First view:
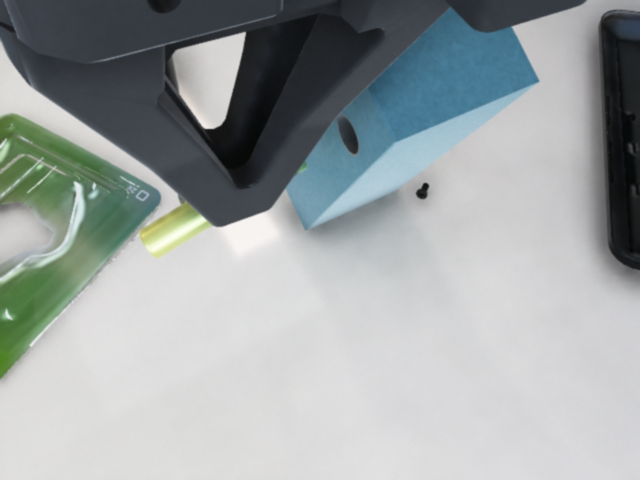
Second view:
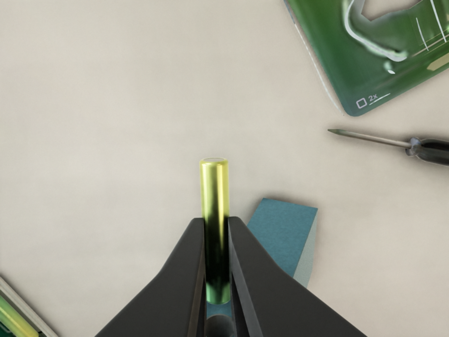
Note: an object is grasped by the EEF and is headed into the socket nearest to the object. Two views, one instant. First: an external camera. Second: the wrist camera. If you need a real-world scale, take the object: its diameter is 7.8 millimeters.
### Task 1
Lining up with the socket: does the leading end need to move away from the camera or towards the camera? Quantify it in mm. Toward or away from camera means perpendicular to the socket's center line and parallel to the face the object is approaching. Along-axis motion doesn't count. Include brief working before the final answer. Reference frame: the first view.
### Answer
The first view: leading end at (302, 151), socket at (348, 135)
The second view: leading end at (218, 300), socket at (218, 327)
Let g be the gap along the axis, d the offset away from the first view's camera, and s the offset downward in the first view
s ≈ -0.6 mm
In the first view it looks 11.0 mm out along the axis: 0.93 g + 0.36 d = 11.0
In the second view it looks 0.4 mm across the axis (right is positive): 0.62 d - 0.79 s = 0.4
Solving: g = 11.9 mm, d = -0.1 mm
Answer: Away, 0.1 mm
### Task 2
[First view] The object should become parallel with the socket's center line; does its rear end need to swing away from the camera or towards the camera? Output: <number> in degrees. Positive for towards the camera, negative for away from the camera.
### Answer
14
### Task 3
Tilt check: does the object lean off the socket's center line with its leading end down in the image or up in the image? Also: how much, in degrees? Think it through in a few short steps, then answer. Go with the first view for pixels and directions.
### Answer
Leading end at (302, 151)
30 mm back along its center line: (190, 219)
If it were straight, that would be at (180, 201)
The difference has a component of 21.0 px down in the image
At about 4.52 px/mm, that's 21.0 / 4.52 = 4.6 mm
Its rear end leans asin(4.6 / 30) = 9° that way, so its leading end points up in the image
Answer: Up, 9°
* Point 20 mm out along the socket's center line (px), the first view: (271, 166)
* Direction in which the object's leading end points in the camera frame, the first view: [0.85, -0.52, 0.01]
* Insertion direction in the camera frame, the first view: [0.88, -0.40, 0.27]
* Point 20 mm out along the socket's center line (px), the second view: (215, 278)
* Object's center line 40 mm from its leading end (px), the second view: (213, 164)
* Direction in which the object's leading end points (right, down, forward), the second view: [0.03, 0.98, 0.21]
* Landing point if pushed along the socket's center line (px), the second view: (220, 328)
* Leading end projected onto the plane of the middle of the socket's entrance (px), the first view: (347, 132)
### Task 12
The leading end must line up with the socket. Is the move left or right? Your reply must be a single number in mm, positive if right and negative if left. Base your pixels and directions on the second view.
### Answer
-0.4
